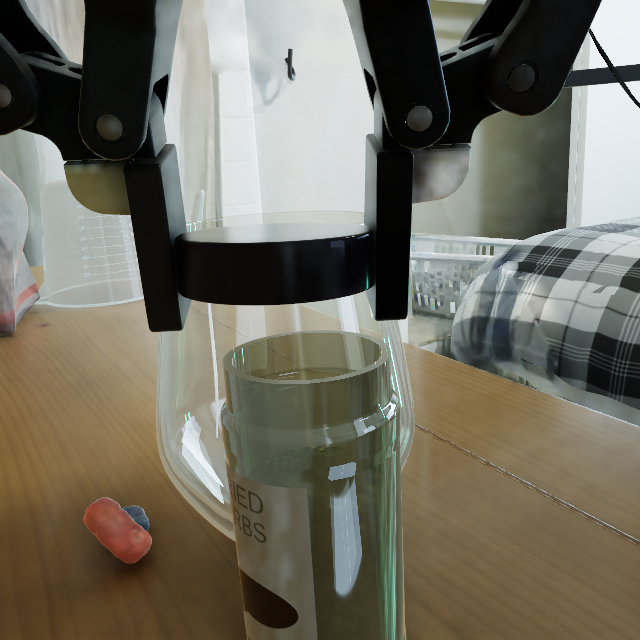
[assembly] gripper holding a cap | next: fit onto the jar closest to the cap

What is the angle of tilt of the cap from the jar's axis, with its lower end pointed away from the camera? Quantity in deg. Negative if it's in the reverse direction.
-1
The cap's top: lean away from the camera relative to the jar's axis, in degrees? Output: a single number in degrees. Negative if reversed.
+1
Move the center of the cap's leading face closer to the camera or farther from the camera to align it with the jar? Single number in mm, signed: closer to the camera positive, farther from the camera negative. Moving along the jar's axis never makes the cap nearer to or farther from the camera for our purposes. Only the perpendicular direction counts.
+2.2
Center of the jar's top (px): [306, 353]
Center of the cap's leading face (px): [278, 284]
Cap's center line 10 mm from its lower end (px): [275, 240]
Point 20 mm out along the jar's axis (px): [300, 267]
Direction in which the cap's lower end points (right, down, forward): [0.03, 0.97, 0.24]
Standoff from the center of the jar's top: 16.1 mm
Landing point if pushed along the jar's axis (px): [283, 352]
